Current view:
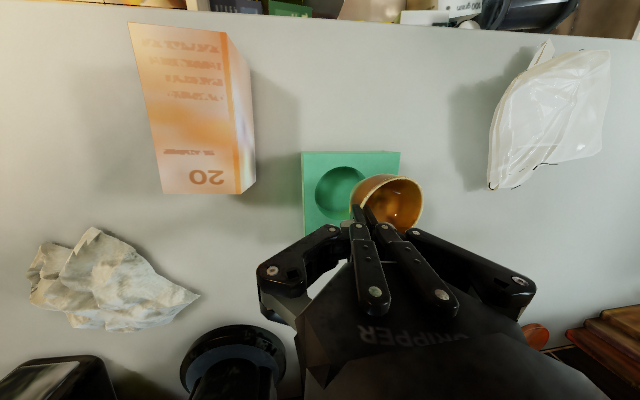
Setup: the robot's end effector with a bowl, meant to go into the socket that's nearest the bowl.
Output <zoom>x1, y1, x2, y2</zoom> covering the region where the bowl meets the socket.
<zoom>290, 100, 460, 270</zoom>
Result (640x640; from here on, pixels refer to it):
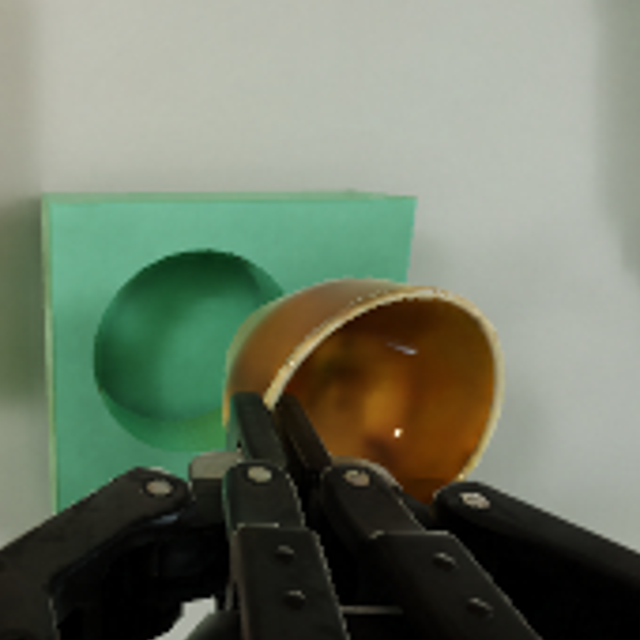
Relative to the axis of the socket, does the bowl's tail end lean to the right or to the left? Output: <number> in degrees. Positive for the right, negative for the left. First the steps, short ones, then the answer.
Leading end at [277, 354]
50 mm back along its center line: [383, 427]
If it were straight, that would be at [352, 410]
The difference has a component of 35.8 px to the right
At about 3.86 px/mm, that's 35.8 / 3.86 = 9.3 mm
Its tail end leans asin(9.3 / 50) = 11° that way, so its leading end points to the left
So: 11
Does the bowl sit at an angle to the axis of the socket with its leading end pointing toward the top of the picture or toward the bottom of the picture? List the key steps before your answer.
Leading end at [277, 354]
50 mm back along its center line: [383, 427]
If it were straight, that would be at [352, 410]
The difference has a component of 20.2 px toward the bottom of the picture
At about 3.85 px/mm, that's 20.2 / 3.85 = 5.2 mm
Its tail end leans asin(5.2 / 50) = 6° that way, so its leading end points toward the top of the picture
So: up
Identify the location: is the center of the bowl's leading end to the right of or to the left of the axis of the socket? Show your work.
Leading end at [277, 354], socket at [197, 355]
Gap along the axis ≈ 8.7 mm
Pushed straight in, it lands at [267, 346]
Its miss has a component of 70.0 px to the right
Scale that way ≈ 3.04 px/mm
Offset = 70.0 / 3.04 = 23.0 mm
So: right
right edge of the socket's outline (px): [298, 351]
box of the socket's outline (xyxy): [93, 249, 297, 452]
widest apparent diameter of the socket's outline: 212 px
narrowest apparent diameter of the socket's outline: 195 px
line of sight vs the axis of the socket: 22 deg
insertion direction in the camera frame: [-0.14, -0.30, 0.94]
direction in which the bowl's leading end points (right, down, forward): [-0.32, -0.39, 0.86]
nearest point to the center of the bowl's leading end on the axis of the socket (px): [205, 363]
